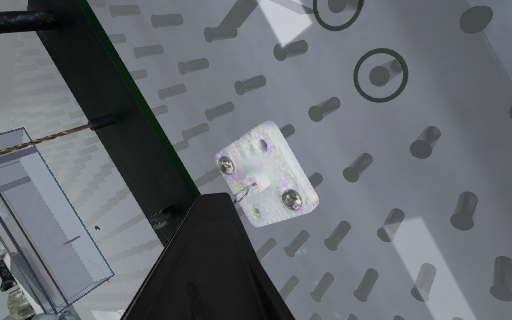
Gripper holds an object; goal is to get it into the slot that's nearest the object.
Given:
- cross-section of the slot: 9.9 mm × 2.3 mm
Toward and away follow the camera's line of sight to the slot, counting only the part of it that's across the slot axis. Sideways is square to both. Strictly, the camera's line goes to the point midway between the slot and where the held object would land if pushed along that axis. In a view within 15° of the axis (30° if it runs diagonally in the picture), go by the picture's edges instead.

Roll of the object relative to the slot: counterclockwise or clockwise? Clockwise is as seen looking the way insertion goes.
Counterclockwise
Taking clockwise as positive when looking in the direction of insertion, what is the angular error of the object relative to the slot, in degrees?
-30.5°
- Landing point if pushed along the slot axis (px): [250, 189]
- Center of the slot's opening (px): [249, 187]
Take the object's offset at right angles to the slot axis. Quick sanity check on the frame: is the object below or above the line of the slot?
Below
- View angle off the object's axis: 49.7°
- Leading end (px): [248, 190]
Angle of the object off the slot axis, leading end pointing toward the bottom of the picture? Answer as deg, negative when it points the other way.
0.2
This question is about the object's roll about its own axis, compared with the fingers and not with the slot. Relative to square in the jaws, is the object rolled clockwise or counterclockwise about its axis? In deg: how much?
16.5° counterclockwise
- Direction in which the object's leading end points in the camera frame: [0.61, -0.37, 0.70]
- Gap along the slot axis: 0.9 mm
